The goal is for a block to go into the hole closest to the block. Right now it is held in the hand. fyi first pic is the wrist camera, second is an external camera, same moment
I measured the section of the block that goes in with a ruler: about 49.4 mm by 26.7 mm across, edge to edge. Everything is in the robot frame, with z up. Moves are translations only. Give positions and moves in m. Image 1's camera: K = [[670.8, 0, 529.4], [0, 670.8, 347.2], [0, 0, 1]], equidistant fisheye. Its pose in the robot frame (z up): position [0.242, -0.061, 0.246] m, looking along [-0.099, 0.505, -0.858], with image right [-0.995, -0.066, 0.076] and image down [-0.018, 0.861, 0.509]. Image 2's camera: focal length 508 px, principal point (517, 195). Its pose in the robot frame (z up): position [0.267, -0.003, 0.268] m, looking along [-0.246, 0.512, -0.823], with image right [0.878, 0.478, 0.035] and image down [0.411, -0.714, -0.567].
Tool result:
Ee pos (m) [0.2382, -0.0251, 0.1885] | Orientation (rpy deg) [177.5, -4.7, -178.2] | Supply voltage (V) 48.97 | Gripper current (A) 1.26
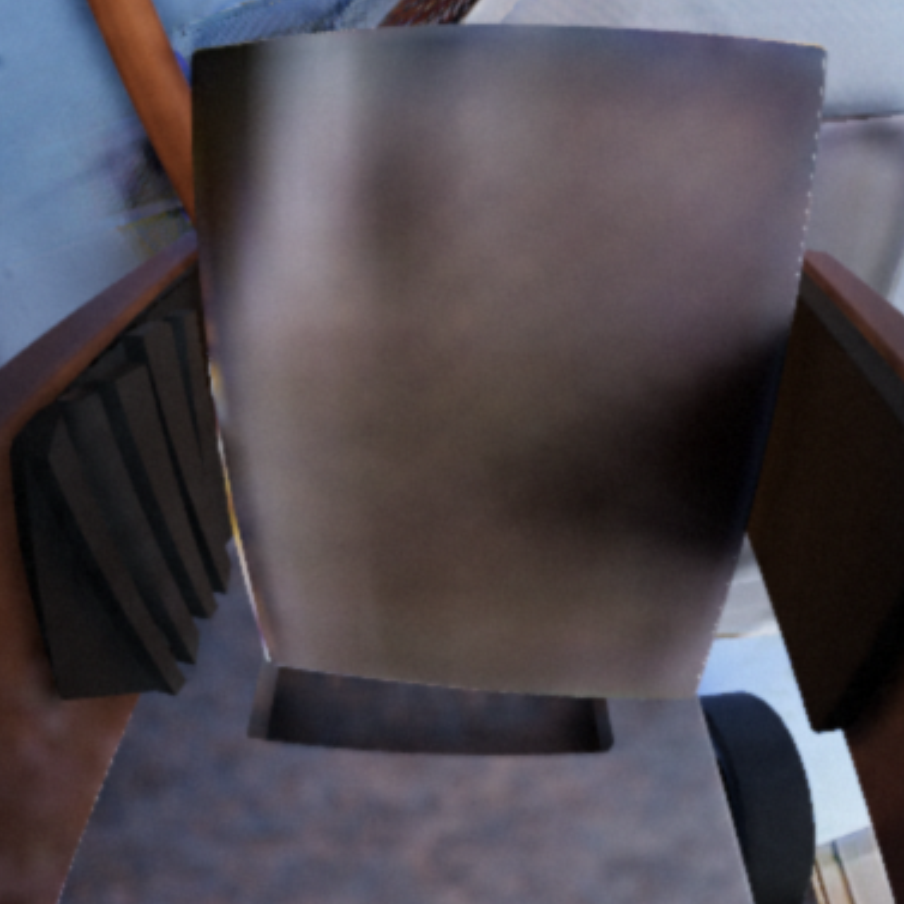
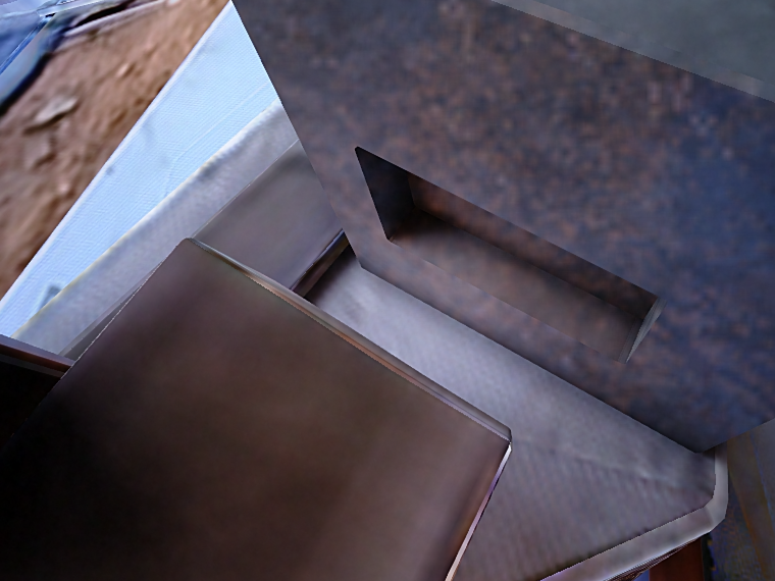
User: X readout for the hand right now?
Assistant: 0.2382
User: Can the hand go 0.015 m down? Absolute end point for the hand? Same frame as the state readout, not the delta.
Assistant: [0.2382, -0.0251, 0.1735]
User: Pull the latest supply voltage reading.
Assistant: 48.97 V
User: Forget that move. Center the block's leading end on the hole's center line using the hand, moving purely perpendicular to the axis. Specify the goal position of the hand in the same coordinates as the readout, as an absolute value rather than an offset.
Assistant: [0.2466, -0.0251, 0.1810]
